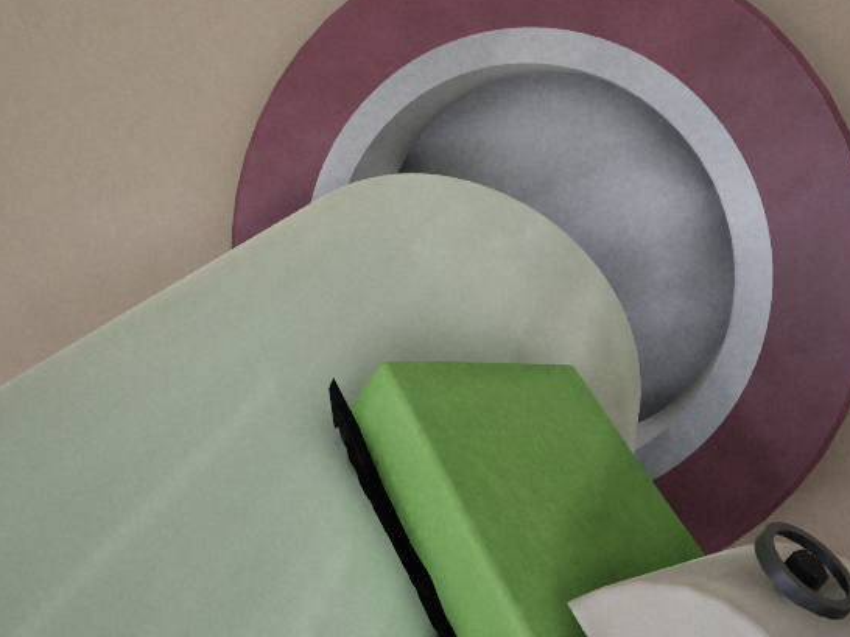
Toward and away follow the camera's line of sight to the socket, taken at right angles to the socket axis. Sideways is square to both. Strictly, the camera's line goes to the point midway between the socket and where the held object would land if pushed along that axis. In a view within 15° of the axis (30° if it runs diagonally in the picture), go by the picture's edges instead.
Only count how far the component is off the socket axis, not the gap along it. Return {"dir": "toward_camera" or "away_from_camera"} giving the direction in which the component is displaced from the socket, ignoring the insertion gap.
{"dir": "away_from_camera"}

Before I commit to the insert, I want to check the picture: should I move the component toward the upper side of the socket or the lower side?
Move it toward the upper side in the picture.

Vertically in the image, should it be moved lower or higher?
Higher

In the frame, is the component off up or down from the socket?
down

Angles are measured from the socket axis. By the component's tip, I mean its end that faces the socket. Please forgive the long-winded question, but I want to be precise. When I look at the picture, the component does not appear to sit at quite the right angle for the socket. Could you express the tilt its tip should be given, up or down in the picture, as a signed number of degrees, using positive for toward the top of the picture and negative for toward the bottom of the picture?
-14°

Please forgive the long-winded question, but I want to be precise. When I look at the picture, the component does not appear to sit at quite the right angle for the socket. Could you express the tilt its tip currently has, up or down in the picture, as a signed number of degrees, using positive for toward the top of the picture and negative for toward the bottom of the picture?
+14°
